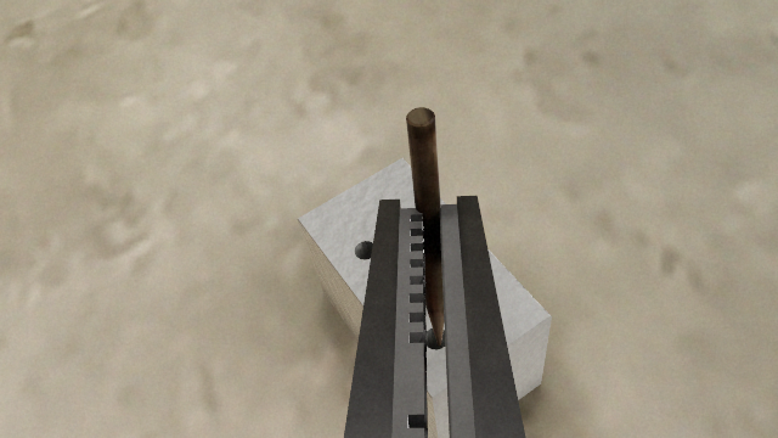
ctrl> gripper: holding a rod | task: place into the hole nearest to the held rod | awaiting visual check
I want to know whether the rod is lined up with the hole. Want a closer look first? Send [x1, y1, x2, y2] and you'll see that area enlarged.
[360, 250, 490, 380]
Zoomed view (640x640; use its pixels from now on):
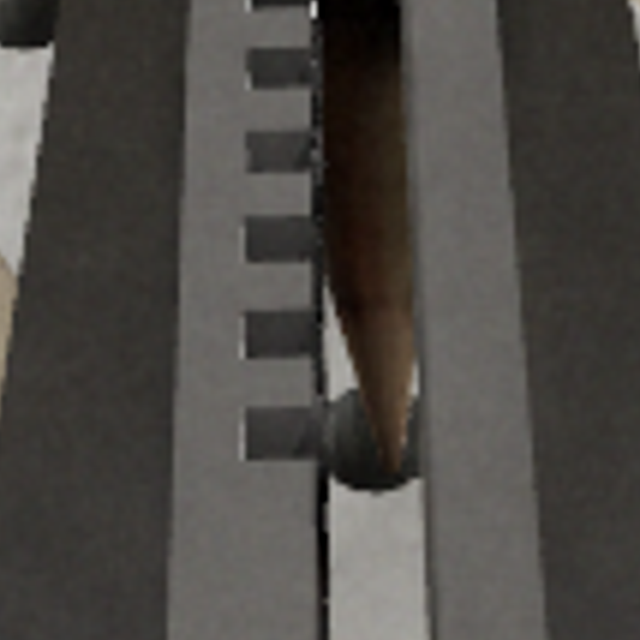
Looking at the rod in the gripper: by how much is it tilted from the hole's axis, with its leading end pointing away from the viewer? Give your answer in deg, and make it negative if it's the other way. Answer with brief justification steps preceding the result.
Leading end at [391, 466]
30 mm back along its center line: [357, 51]
If it were straight, that would be at [351, 111]
The difference has a component of 61.6 px away from the viewer
At about 22.62 px/mm, that's 61.6 / 22.62 = 2.7 mm
Its upper end leans asin(2.7 / 30) = 5° that way, so its leading end points toward the viewer
So: -5
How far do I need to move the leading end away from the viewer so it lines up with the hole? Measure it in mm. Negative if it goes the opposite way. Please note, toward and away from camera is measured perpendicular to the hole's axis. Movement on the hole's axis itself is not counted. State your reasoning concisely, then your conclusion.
Leading end at [391, 466], hole at [374, 438]
Gap along the axis ≈ 0.3 mm
Pushed straight in, it lands at [392, 469]
Its miss has a component of 33.4 px toward the viewer
Scale that way ≈ 20.55 px/mm
Offset = 33.4 / 20.55 = 1.6 mm
So: 1.6
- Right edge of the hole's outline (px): [435, 431]
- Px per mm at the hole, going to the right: 22.5
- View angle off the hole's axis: 26 degrees
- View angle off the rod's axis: 31 degrees
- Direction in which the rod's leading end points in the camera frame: [0.10, 0.65, 0.75]
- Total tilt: 5 degrees
